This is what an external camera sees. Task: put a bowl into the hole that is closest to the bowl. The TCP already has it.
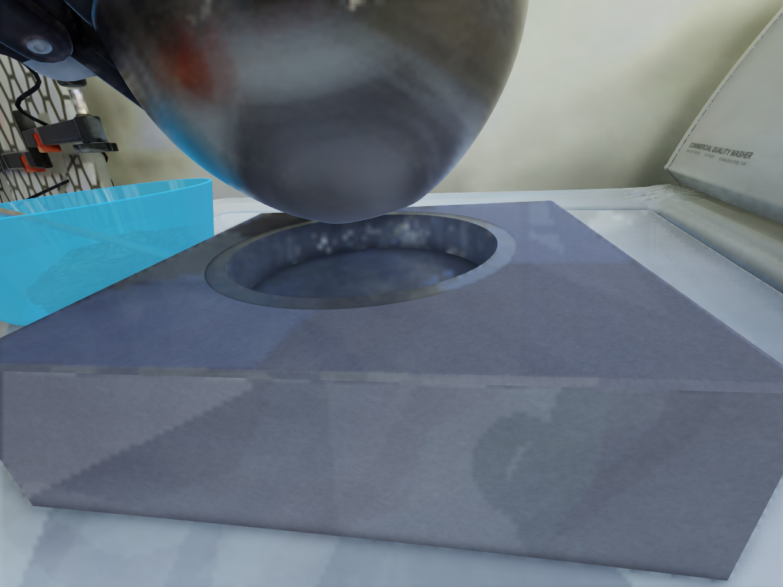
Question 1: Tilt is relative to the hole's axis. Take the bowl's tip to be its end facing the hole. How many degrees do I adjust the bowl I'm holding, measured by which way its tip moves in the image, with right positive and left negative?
-9°
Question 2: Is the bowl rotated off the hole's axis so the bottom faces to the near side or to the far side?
near side
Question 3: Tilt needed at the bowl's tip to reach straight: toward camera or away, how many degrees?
Away, 3°
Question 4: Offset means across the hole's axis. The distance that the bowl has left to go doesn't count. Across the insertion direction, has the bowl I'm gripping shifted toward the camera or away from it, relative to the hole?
It has shifted away from the camera.
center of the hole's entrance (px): (363, 243)
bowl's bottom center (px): (373, 210)
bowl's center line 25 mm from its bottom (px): (355, 139)
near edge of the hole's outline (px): (365, 296)
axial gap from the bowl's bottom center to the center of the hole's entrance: 4.6 mm
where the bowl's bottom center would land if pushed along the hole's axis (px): (374, 222)
